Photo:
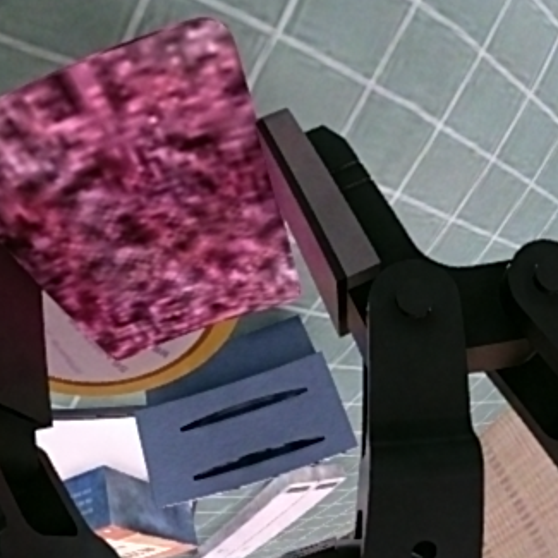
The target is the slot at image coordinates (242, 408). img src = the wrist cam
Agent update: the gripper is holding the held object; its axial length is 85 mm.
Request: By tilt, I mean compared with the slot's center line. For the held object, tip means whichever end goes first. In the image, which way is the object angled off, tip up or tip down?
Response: Tip down
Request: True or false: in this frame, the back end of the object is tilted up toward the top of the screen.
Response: True
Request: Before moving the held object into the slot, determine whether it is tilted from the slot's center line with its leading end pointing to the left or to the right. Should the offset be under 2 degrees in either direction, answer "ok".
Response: Right
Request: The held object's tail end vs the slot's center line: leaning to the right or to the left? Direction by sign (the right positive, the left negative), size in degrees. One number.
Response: -4
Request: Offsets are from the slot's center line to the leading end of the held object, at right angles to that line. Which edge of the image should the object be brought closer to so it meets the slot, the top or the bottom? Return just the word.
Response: bottom
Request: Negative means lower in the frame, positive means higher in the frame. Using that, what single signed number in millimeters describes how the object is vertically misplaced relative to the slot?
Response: +11 mm
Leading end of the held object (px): [207, 328]
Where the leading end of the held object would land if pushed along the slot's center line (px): [243, 383]
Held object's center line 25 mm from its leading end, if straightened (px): [186, 296]
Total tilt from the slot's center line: 10 degrees
